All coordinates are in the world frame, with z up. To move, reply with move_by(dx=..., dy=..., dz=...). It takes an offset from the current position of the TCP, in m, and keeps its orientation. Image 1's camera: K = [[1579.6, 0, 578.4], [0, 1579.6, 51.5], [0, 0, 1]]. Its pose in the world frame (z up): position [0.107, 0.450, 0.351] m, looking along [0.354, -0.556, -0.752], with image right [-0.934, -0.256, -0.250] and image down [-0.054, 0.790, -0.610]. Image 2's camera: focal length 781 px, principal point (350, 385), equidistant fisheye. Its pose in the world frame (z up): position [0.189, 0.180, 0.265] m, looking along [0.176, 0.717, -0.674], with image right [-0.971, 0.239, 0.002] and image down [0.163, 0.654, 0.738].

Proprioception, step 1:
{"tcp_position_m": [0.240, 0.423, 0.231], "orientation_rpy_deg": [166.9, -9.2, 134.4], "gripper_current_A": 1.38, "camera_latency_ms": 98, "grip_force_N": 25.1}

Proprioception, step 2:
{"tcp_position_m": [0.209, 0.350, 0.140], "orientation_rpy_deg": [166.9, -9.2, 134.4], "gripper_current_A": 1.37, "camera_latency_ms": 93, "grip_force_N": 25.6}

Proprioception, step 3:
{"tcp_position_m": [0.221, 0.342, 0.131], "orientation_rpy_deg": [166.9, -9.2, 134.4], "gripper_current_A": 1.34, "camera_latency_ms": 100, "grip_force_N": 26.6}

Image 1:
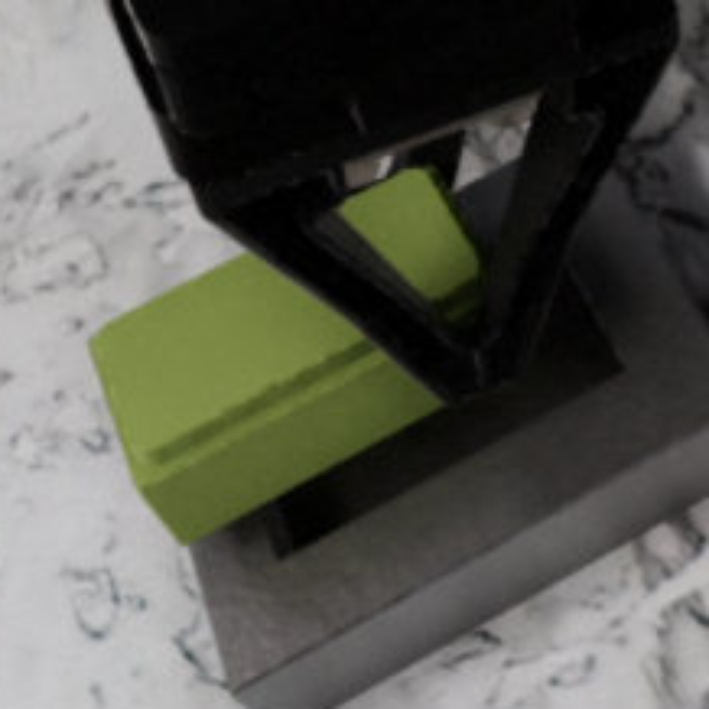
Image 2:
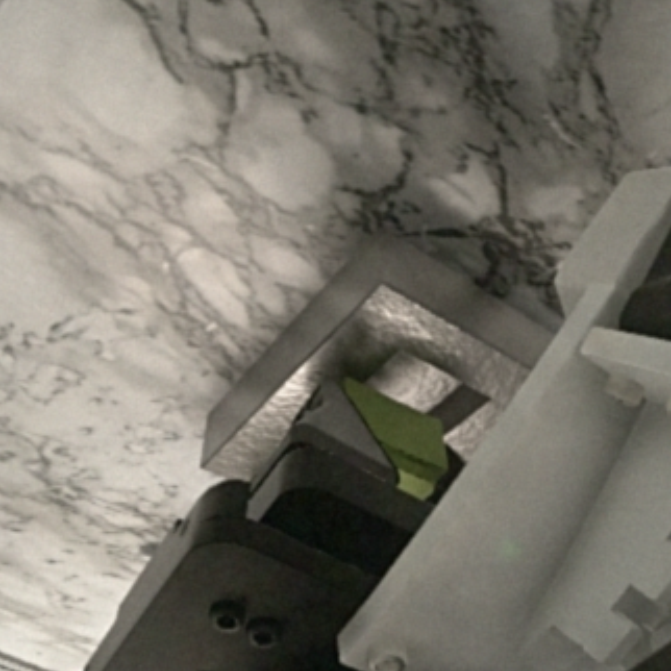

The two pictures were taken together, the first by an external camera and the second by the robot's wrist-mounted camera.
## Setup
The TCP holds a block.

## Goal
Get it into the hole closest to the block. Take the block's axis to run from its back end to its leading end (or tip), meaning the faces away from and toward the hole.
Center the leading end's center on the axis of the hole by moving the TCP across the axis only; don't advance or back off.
move_by(dx=-0.014, dy=-0.003, dz=0.000)
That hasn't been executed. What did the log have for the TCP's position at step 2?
[0.209, 0.350, 0.140]
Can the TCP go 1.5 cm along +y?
move_by(dx=0.000, dy=0.015, dz=0.000)
